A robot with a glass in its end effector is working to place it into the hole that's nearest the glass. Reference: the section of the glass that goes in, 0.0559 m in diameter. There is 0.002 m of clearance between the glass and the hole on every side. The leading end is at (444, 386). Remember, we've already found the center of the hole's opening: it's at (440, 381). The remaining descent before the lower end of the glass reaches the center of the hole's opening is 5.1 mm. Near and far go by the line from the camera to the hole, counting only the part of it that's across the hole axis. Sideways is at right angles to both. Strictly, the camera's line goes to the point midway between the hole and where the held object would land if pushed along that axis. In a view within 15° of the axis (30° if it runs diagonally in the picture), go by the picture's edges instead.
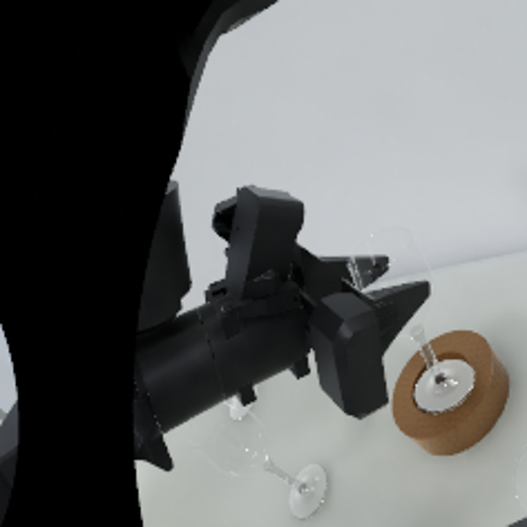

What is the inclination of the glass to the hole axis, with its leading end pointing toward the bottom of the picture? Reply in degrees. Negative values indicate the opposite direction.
+11
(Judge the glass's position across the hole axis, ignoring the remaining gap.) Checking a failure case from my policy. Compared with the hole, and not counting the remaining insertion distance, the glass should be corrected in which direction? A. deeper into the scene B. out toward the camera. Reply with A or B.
A
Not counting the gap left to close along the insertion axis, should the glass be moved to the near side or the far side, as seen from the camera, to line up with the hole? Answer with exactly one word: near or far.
far
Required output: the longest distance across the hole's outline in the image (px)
71 px
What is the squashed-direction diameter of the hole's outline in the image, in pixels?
46 px
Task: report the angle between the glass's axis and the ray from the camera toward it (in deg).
48°
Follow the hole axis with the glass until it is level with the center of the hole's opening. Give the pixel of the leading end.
(448, 390)
